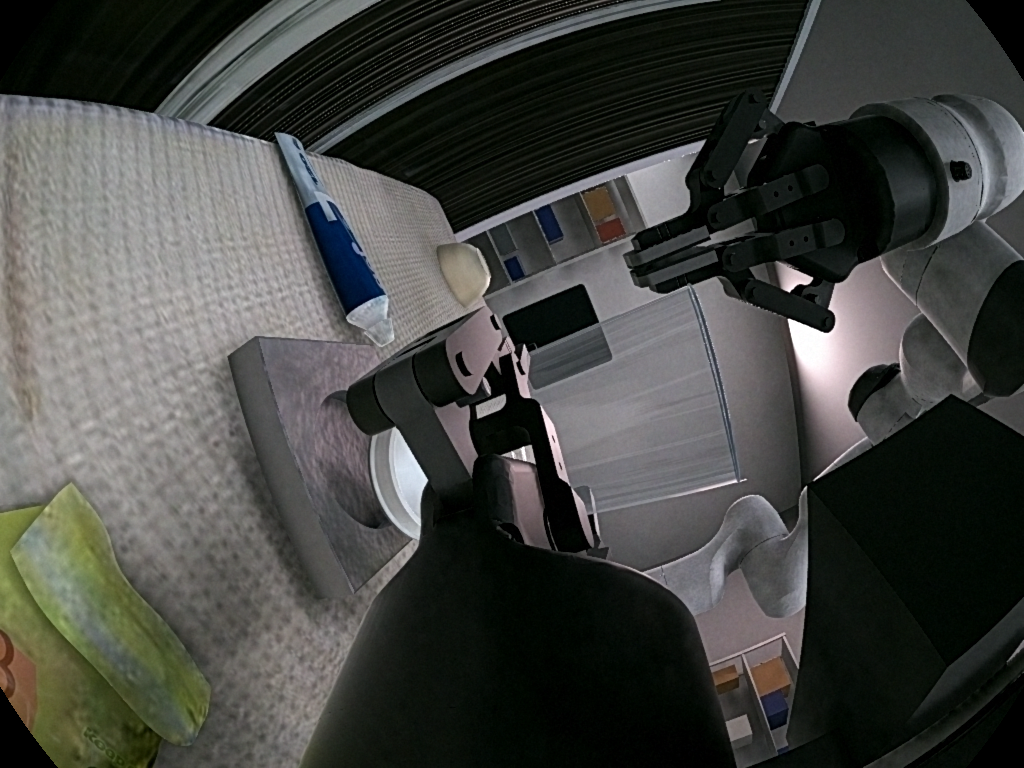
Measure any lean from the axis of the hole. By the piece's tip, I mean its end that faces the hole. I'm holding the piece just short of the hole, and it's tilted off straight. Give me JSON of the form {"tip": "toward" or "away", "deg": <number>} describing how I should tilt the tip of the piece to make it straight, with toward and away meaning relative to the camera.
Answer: {"tip": "toward", "deg": 15}
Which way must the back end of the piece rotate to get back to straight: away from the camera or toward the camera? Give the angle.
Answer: Away from the camera, 15°
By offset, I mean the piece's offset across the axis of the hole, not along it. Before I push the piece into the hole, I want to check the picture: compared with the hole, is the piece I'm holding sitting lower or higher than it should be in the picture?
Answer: lower
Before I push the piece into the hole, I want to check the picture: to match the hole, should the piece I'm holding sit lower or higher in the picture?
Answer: higher
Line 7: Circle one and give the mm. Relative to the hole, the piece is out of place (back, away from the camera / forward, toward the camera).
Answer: Back, away from the camera, 4.1 mm
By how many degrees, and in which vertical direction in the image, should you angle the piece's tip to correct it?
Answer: 4° down
